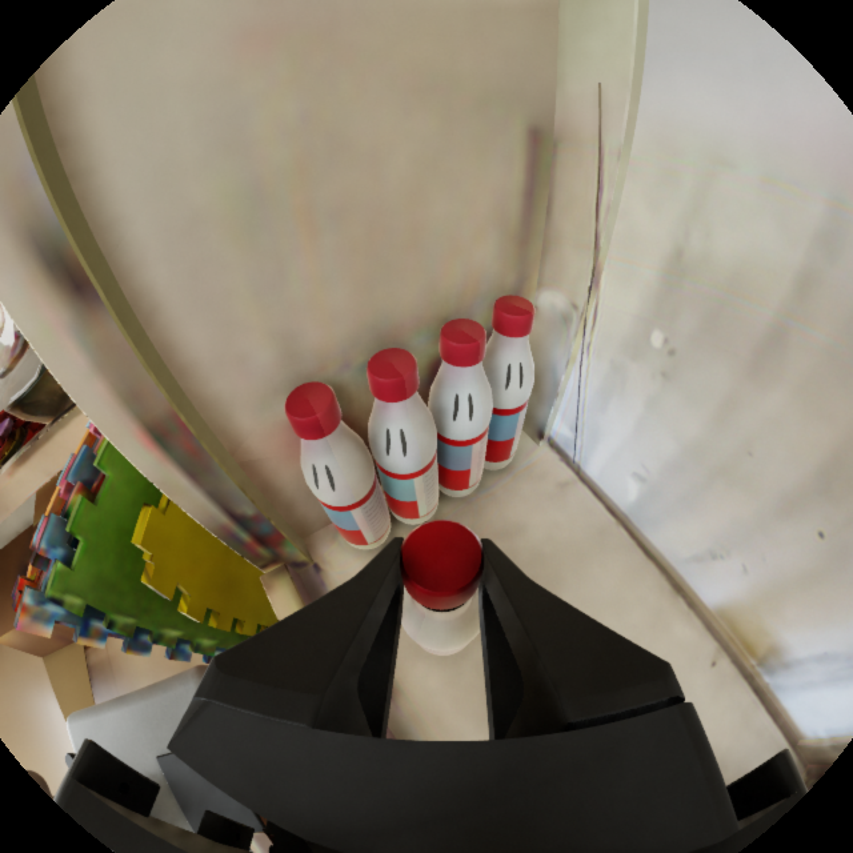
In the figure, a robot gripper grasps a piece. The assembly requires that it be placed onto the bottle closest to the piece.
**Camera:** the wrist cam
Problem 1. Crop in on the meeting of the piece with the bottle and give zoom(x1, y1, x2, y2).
zoom(370, 530, 510, 670)
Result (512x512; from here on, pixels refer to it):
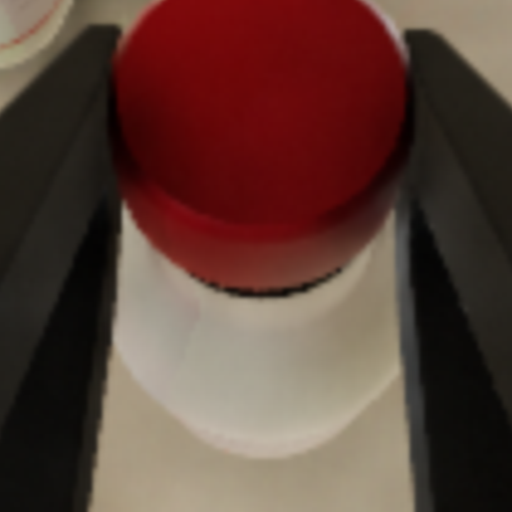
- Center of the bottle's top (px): (263, 182)
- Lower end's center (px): (260, 152)
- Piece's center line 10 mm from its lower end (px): (261, 110)
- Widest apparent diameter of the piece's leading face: 291 px
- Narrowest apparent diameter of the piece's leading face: 266 px
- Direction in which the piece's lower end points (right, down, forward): [0.03, 0.68, 0.73]
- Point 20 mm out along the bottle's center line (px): (262, 119)
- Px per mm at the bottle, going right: 11.5
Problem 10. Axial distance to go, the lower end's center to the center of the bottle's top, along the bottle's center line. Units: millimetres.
Unclear from nearly end-on: roughly 0 to 9 mm. A side view would help.
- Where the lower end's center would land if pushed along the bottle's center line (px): (260, 159)
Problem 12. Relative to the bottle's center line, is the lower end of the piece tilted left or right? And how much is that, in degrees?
0.8° left
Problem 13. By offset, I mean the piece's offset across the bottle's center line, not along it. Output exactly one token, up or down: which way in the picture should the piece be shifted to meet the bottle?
down
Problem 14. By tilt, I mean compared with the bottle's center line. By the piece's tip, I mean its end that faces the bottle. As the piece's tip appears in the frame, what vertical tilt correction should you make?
Tip tilted up
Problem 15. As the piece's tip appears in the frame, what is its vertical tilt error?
Tip tilted down
